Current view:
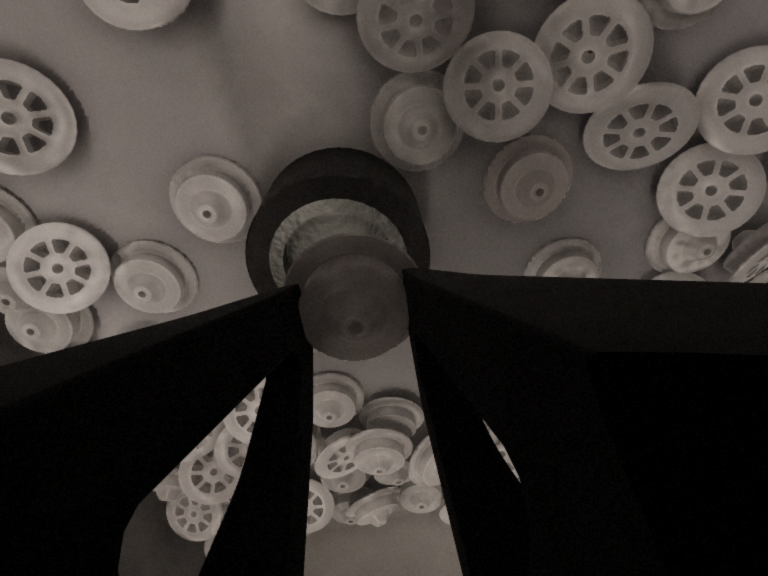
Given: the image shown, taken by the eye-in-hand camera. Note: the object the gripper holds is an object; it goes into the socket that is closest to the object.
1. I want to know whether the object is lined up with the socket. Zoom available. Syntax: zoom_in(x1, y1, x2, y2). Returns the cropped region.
zoom_in(180, 40, 550, 410)
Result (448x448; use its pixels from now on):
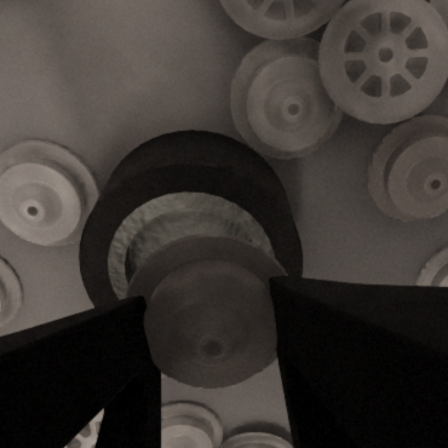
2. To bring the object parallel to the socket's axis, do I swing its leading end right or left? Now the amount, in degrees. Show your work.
Leading end at [211, 311]
10 mm back along its center line: [212, 343]
If it were straight, that would be at [210, 348]
The difference has a component of 1.3 px right
At about 6.67 px/mm, that's 1.3 / 6.67 = 0.2 mm
Its rear end leans asin(0.2 / 10) = 1° that way, so its leading end points left
So: Right, 1°
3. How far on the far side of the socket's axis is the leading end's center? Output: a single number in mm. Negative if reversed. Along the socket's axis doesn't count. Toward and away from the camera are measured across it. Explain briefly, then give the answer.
Leading end at [211, 311], socket at [192, 271]
Gap along the axis ≈ 33.9 mm
Pushed straight in, it lands at [213, 228]
Its miss has a component of 44.9 px closer to the camera
Scale that way ≈ 3.96 px/mm
Offset = 44.9 / 3.96 = 11.3 mm
So: -11.3
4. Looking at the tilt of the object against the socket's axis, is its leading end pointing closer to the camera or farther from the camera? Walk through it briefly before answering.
Leading end at [211, 311]
10 mm back along its center line: [212, 343]
If it were straight, that would be at [210, 348]
The difference has a component of 5.0 px closer to the camera
At about 5.35 px/mm, that's 5.0 / 5.35 = 0.9 mm
Its rear end leans asin(0.9 / 10) = 5° that way, so its leading end points farther from the camera
So: Farther
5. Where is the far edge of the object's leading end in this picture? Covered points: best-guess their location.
[206, 382]
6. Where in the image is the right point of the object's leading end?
[295, 315]
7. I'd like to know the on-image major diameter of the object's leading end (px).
171 px
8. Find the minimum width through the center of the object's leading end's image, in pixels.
151 px
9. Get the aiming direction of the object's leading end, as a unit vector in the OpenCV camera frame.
[-0.07, -0.45, 0.89]
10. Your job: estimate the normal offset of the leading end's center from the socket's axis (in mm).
12.0 mm
